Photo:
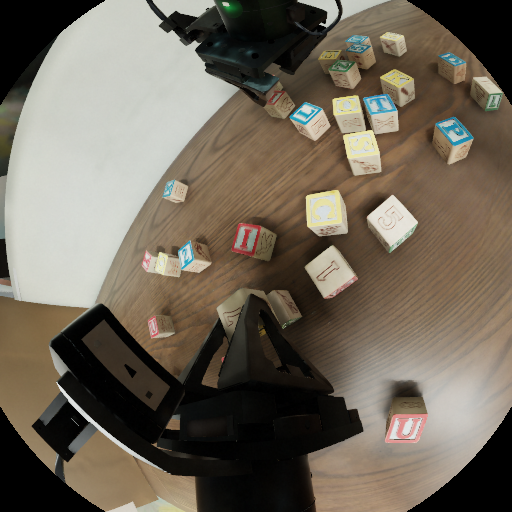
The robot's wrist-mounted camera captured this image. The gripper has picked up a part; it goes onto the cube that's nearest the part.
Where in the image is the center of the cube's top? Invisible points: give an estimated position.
(268, 313)

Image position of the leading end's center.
(259, 316)

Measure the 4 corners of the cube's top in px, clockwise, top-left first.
(249, 306), (273, 289), (289, 320), (263, 335)

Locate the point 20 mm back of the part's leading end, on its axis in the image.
(243, 316)

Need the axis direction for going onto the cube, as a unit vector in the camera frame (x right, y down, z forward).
[0.56, 0.17, 0.81]

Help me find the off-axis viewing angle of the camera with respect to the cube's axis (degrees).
31

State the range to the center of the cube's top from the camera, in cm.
17.8 cm

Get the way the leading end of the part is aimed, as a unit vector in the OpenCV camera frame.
[0.60, 0.22, 0.77]

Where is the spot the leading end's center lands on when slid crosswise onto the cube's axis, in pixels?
(261, 314)

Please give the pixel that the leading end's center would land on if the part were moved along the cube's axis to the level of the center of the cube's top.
(266, 315)

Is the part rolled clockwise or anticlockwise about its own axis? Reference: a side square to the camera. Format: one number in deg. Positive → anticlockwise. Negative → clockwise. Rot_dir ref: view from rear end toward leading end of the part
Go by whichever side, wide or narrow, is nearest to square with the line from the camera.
29

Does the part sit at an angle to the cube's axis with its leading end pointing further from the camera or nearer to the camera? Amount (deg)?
3° nearer

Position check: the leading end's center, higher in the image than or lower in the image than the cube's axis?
lower

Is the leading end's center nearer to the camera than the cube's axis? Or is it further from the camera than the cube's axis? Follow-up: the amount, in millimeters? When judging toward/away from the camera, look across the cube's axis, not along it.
2 mm further

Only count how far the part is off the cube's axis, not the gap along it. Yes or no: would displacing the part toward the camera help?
Yes

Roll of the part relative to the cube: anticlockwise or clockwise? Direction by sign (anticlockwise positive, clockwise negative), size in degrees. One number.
2

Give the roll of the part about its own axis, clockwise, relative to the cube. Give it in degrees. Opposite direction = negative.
-2
